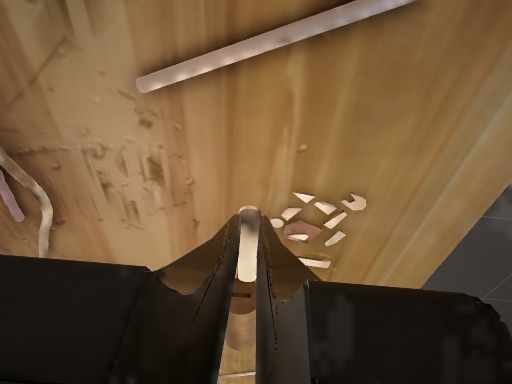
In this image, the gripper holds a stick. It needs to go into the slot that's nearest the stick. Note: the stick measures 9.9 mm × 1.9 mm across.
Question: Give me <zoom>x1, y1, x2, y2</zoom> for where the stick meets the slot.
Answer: <zoom>180, 230, 280, 330</zoom>
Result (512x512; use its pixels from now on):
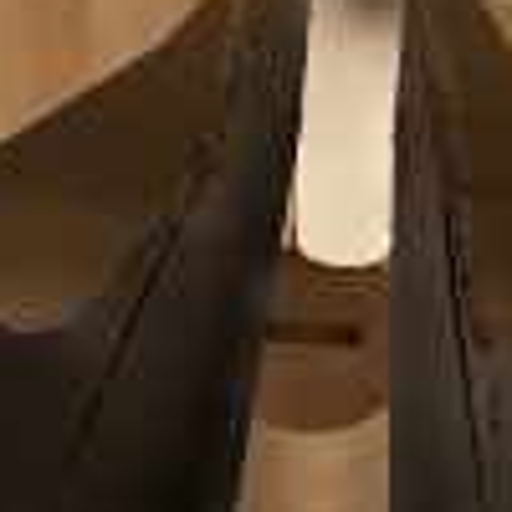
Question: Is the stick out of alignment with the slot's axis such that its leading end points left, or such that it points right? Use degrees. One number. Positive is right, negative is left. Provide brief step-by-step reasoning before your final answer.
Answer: Leading end at (342, 258)
30 mm back along its center line: (351, 95)
If it were straight, that would be at (347, 96)
The difference has a component of 3.6 px right
At about 10.57 px/mm, that's 3.6 / 10.57 = 0.3 mm
Its tail end leans asin(0.3 / 30) = 1° that way, so its leading end points left
Answer: -1
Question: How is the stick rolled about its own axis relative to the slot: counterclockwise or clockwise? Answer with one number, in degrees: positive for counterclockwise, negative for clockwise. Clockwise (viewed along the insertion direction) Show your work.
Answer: Across its leading end, its midline runs from (309, 256) to (375, 261)
Matched to the slot, that would run from (309, 256) to (375, 261)
So it's rolled about 0°
Answer: 0
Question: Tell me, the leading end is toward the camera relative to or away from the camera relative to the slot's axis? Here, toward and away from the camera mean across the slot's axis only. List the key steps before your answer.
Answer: Leading end at (342, 258), slot at (314, 333)
Gap along the axis ≈ 12.8 mm
Pushed straight in, it lands at (340, 317)
Its miss has a component of 17.0 px away from the camera
Scale that way ≈ 8.28 px/mm
Offset = 17.0 / 8.28 = 2.1 mm
Answer: away
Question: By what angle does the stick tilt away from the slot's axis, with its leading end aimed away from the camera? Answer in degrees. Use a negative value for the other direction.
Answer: 0
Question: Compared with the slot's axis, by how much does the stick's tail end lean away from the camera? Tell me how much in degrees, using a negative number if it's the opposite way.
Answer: 0
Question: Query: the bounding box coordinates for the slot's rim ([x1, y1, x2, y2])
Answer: [264, 318, 362, 348]
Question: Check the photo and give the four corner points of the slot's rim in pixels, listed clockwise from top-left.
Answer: (267, 318), (362, 326), (361, 348), (264, 341)
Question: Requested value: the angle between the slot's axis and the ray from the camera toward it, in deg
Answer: 27
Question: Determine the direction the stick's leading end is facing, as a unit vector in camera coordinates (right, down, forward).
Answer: [-0.05, 0.70, 0.71]
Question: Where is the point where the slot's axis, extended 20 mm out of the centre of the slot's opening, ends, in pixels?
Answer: (315, 240)
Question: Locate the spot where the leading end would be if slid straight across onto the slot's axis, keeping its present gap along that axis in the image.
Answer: (314, 275)
